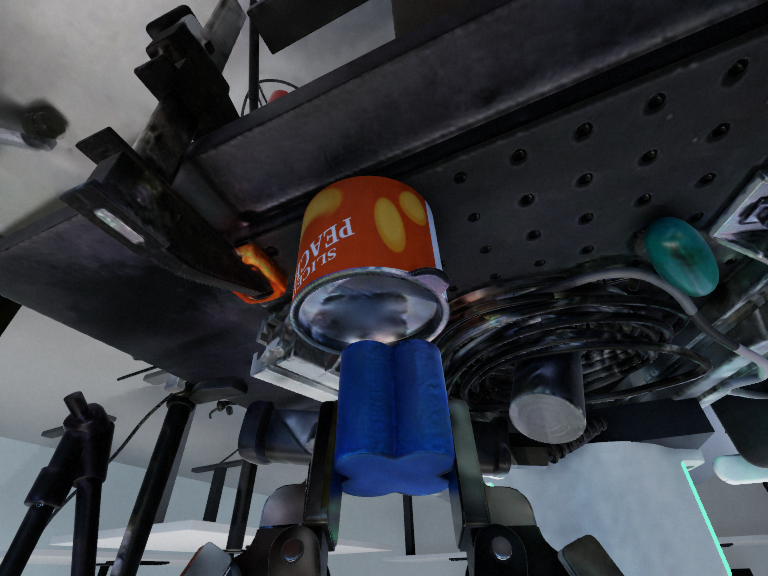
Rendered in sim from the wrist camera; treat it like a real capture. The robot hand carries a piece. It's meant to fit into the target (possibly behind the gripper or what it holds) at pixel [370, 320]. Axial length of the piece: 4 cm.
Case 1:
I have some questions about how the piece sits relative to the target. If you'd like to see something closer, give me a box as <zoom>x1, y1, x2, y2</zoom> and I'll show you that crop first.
<zoom>180, 170, 560, 550</zoom>
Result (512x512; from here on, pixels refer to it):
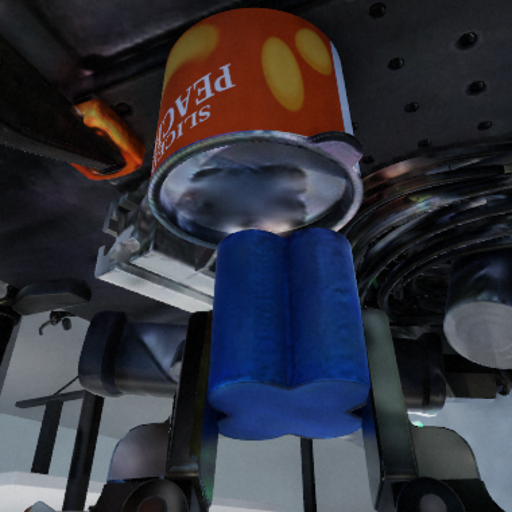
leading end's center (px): (283, 267)
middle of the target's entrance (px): (256, 203)
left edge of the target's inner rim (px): (161, 205)
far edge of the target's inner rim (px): (259, 248)
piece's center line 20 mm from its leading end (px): (286, 332)
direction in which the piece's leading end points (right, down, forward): [-0.02, -0.69, 0.72]
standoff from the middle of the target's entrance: 19.1 mm
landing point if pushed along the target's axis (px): (281, 211)

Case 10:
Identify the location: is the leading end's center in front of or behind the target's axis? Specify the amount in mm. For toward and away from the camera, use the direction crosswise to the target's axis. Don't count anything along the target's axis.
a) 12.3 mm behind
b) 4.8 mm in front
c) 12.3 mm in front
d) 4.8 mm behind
d

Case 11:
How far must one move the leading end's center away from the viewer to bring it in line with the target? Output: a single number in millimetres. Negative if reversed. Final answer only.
-4.8

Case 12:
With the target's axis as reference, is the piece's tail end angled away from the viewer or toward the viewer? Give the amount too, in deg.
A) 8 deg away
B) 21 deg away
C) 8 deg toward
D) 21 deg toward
C

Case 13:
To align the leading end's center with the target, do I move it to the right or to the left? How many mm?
7.5 mm left

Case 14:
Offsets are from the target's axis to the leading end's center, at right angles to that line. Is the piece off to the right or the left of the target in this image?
The right
